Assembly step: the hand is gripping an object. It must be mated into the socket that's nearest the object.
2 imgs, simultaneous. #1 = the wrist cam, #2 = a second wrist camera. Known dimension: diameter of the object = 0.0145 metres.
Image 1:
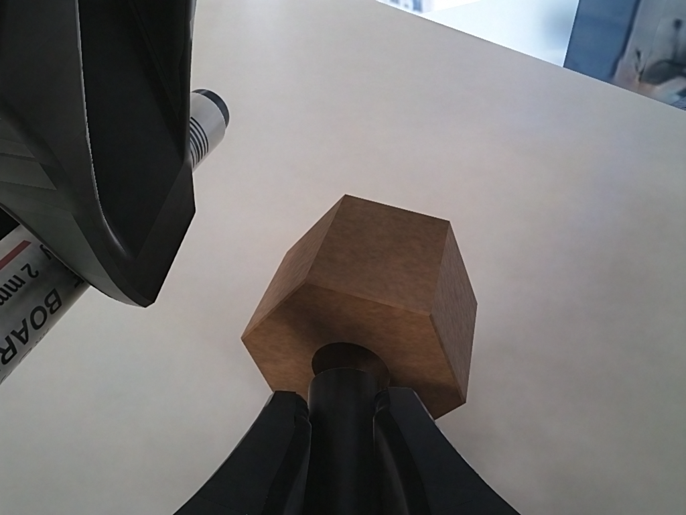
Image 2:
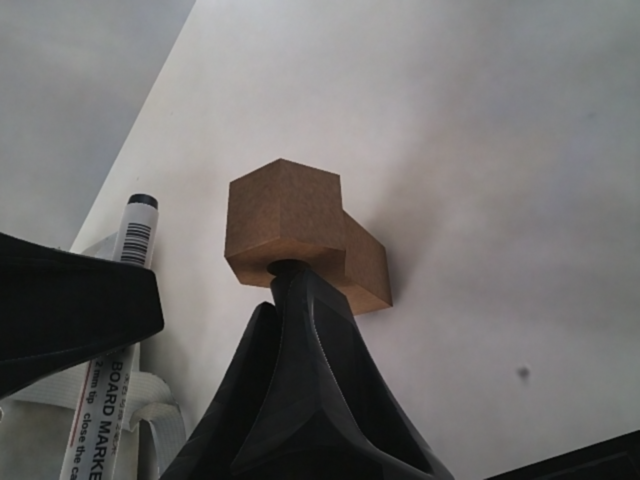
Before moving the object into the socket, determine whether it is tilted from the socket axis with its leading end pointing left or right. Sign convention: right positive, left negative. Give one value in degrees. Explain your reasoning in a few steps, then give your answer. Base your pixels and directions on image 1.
Leading end at (344, 387)
20 mm back along its center line: (343, 483)
If it were straight, that would be at (317, 472)
The difference has a component of 28.3 px right
At about 5.67 px/mm, that's 28.3 / 5.67 = 5.0 mm
Its rear end leans asin(5.0 / 20) = 14° that way, so its leading end points left
Answer: -14
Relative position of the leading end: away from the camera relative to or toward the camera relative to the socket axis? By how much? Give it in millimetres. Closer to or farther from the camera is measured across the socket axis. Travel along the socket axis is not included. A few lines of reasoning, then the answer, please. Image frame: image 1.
Image 1: leading end at (344, 387), socket at (350, 371)
Image 2: leading end at (288, 280), socket at (289, 268)
Let g be the gap along the axis, d the offset away from image 1's camera, and s the offset to the right in image 1
s ≈ -0.1 mm
In image 1 it looks 3.4 mm out along the axis: 0.75 g + 0.66 d = 3.4
In image 2 it looks -0.1 mm across the axis (right is positive): 0.55 d + 0.84 s = -0.1
Solving: g = 4.6 mm, d = 0.0 mm
Answer: 0.0 mm
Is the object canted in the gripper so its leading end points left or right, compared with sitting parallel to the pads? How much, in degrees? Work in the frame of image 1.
0 deg
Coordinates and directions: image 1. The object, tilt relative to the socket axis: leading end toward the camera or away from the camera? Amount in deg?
toward, 5 deg
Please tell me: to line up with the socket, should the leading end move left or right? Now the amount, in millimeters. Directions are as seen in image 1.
right, 0.1 mm
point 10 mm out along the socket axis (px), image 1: (338, 409)
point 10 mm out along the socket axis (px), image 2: (289, 294)
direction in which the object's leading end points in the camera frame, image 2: [-0.30, -0.82, 0.49]
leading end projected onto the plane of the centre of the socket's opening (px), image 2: (288, 268)
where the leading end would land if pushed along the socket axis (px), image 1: (350, 371)
